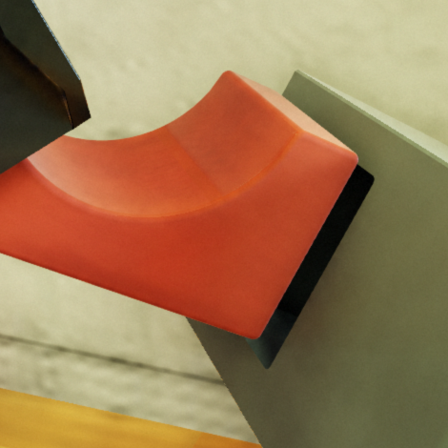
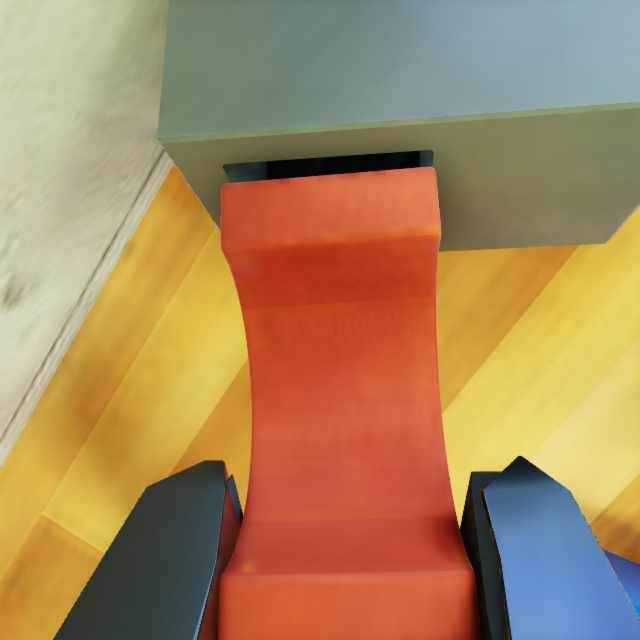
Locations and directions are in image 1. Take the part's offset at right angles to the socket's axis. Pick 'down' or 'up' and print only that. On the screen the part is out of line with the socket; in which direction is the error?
up
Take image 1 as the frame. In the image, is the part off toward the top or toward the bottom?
Top
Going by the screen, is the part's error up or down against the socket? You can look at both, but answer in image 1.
The error is up on the screen.
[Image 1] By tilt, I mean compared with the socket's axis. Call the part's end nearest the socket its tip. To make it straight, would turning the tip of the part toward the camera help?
Yes
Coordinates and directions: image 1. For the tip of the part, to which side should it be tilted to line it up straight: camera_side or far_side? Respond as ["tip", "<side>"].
["tip", "camera_side"]
